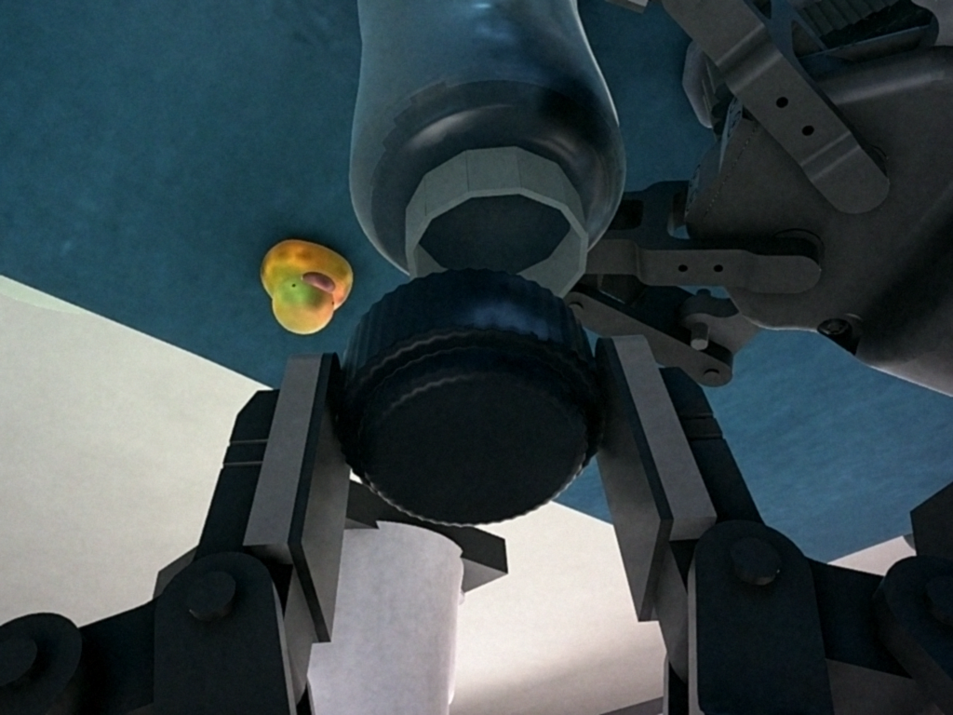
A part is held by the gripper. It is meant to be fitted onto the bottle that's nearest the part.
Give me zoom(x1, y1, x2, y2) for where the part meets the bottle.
zoom(230, 180, 660, 610)
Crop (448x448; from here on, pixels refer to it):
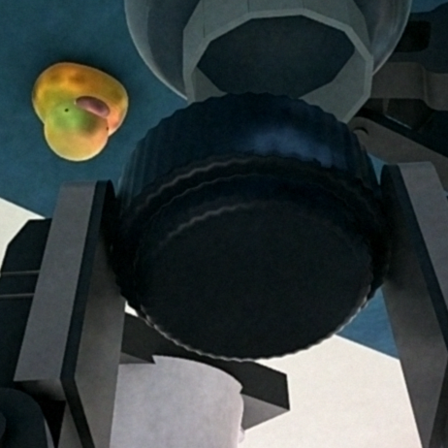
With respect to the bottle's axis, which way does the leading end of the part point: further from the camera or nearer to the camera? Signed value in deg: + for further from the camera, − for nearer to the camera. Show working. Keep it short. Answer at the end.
Leading end at [247, 198]
20 mm back along its center line: [253, 290]
If it were straight, that would be at [255, 307]
The difference has a component of 14.7 px nearer to the camera
At about 3.54 px/mm, that's 14.7 / 3.54 = 4.2 mm
Its rear end leans asin(4.2 / 20) = 12° that way, so its leading end points further from the camera
=> +12
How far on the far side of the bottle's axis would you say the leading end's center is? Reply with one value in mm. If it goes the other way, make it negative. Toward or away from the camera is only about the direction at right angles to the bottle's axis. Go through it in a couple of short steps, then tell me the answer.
Leading end at [247, 198], bottle at [278, 85]
Gap along the axis ≈ 27.4 mm
Pushed straight on, it lands at [240, 81]
Its miss has a component of 7.2 px nearer to the camera
Scale that way ≈ 3.93 px/mm
Offset = 7.2 / 3.93 = 1.8 mm
=> -1.8
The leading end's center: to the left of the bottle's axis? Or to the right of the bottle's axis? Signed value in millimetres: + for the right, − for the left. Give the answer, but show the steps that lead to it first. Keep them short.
Leading end at [247, 198], bottle at [278, 85]
Gap along the axis ≈ 27.4 mm
Pushed straight on, it lands at [240, 81]
Its miss has a component of 37.8 px to the left
Scale that way ≈ 5.38 px/mm
Offset = 37.8 / 5.38 = 7.0 mm
=> -7.0
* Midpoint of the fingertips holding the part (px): [251, 238]
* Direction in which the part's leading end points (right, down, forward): [-0.05, -0.63, 0.77]
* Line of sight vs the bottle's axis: 44 deg
